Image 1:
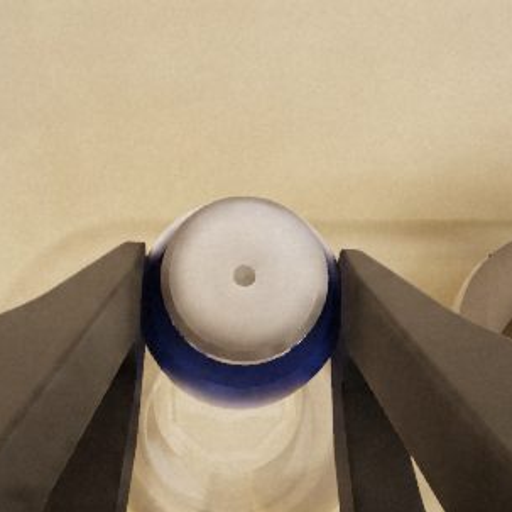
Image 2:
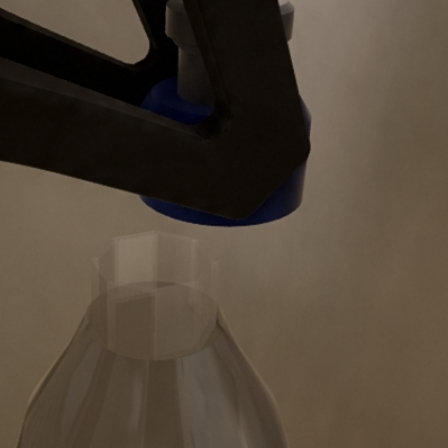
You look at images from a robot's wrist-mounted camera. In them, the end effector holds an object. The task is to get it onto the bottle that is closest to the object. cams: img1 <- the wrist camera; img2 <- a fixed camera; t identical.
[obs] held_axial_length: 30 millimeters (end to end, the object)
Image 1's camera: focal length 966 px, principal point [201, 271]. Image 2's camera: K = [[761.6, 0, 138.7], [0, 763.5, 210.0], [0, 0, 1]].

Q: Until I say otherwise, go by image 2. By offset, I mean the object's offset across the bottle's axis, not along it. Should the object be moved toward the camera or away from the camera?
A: toward the camera

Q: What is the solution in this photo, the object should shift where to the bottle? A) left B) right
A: A
